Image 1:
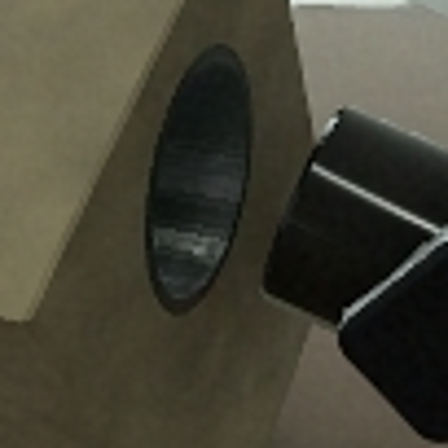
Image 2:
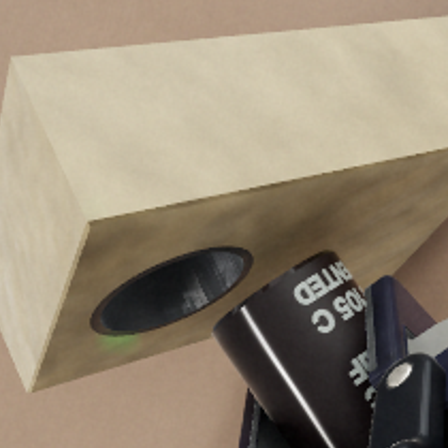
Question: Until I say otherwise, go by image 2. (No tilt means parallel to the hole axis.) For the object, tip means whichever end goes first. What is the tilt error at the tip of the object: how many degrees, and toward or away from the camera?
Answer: 12° toward the camera
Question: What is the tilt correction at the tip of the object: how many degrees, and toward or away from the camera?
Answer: 12° away from the camera
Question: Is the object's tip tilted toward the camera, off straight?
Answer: Yes.
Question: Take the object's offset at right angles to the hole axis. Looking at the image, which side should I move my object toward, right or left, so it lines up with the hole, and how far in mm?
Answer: Left, 18 mm
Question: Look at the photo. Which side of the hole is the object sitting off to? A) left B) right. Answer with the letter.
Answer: B
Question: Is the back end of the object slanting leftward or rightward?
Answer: It slants rightward.
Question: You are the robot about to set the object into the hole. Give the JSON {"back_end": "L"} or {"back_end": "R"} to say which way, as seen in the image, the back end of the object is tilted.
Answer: {"back_end": "R"}
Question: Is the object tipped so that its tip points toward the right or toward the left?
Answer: Its tip points toward the left.
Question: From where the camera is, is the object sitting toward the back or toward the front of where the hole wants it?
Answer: front
